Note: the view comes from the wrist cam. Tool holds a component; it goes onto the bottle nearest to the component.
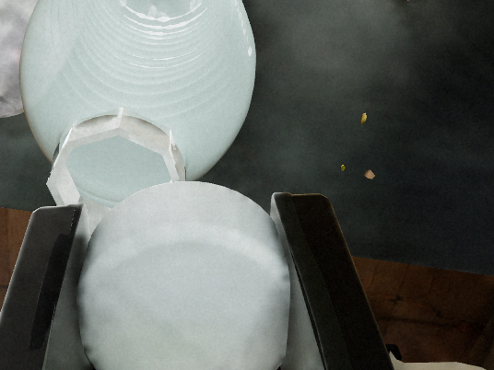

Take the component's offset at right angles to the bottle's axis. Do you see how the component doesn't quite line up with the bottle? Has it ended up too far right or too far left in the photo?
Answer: It's ended up too far right.
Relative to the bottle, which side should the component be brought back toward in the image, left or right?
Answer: Left
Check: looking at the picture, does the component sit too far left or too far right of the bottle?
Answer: Too far right
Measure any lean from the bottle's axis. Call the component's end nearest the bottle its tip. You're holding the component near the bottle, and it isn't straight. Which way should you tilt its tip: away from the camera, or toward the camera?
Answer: toward
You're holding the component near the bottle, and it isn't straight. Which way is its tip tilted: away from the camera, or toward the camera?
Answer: away
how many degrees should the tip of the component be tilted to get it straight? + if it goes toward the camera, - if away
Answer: +4°
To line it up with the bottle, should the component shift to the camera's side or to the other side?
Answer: the other side
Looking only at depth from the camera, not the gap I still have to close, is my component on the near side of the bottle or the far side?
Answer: It's on the near side.
